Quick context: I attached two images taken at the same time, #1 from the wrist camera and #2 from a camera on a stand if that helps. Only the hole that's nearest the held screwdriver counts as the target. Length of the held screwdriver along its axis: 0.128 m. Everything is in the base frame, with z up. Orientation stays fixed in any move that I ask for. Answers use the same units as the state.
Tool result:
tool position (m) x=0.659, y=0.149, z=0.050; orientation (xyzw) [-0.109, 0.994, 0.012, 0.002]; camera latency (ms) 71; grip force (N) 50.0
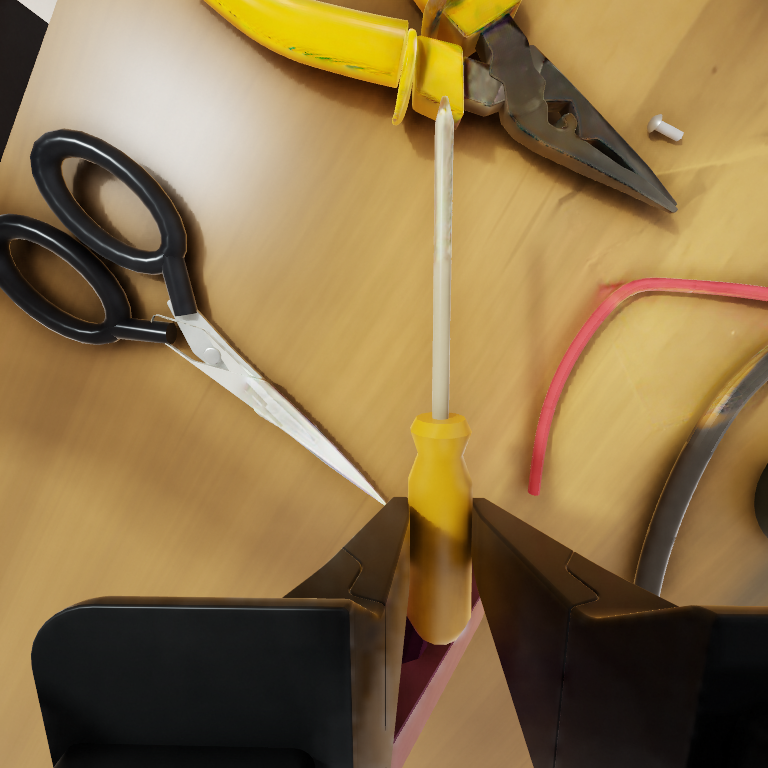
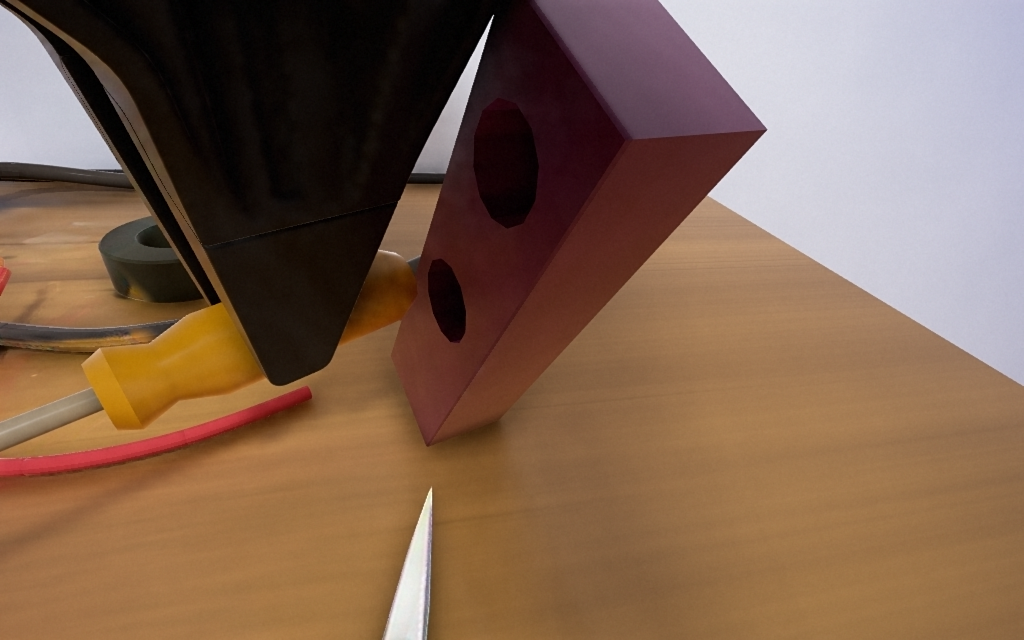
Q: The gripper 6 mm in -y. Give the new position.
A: x=0.659, y=0.143, z=0.050

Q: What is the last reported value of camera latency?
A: 71 ms
